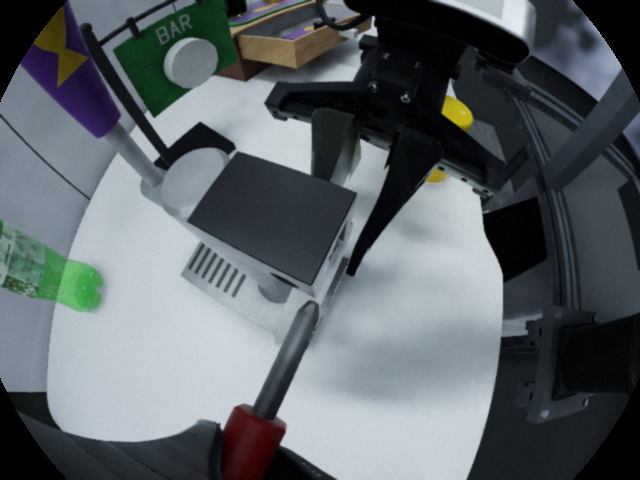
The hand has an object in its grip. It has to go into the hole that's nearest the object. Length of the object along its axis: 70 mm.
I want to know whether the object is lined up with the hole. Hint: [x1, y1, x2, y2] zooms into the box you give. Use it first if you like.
[220, 230, 380, 390]
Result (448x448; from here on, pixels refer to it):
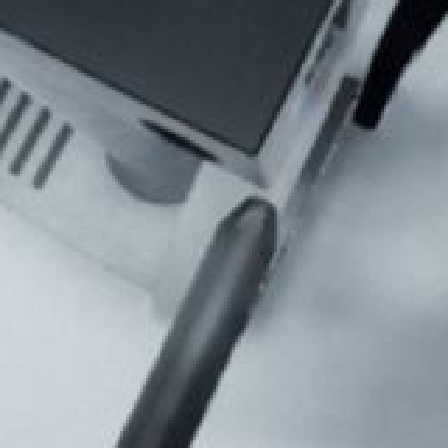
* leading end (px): (263, 202)
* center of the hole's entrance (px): (182, 138)
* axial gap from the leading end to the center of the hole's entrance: 1.7 mm
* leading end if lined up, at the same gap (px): (173, 154)
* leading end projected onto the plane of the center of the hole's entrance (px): (270, 187)
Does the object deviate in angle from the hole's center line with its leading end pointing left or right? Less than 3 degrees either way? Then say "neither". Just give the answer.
neither
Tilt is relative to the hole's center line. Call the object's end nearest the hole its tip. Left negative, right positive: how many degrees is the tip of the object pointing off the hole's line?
-2°
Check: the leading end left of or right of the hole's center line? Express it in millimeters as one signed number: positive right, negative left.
9.8
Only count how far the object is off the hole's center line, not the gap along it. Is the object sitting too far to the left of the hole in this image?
No
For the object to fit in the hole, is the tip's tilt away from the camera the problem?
Yes
